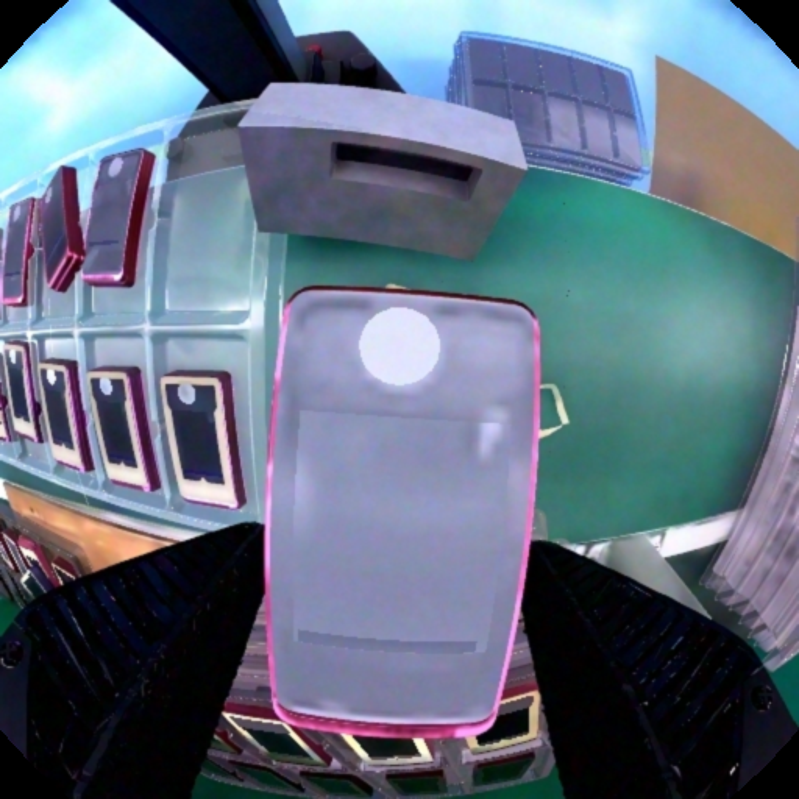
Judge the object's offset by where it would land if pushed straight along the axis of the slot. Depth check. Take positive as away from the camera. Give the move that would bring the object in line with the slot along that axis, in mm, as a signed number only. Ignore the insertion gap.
+14.4

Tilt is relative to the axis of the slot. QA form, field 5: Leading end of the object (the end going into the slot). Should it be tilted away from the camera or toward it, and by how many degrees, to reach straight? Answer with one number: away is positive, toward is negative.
10°

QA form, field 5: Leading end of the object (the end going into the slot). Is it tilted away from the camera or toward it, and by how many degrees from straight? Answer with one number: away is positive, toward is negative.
-10°

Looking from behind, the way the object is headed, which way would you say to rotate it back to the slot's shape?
Clockwise.

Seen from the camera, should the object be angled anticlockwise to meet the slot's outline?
No

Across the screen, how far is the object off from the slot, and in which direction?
5.5 mm to the right
